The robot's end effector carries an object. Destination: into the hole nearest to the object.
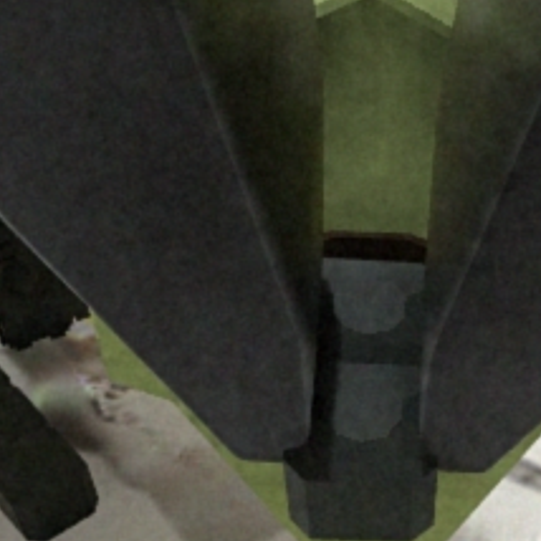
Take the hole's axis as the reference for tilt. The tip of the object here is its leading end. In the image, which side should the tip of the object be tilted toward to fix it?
Left
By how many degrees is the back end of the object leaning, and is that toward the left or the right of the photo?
2°, toward the left.
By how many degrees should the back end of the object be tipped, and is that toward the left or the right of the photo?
2°, toward the right.
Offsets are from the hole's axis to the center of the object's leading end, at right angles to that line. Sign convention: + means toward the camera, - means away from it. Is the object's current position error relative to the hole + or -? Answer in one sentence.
The error is +.
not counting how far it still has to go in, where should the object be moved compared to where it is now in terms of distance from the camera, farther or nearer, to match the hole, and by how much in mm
farther, 7 mm
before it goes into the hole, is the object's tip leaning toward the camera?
yes
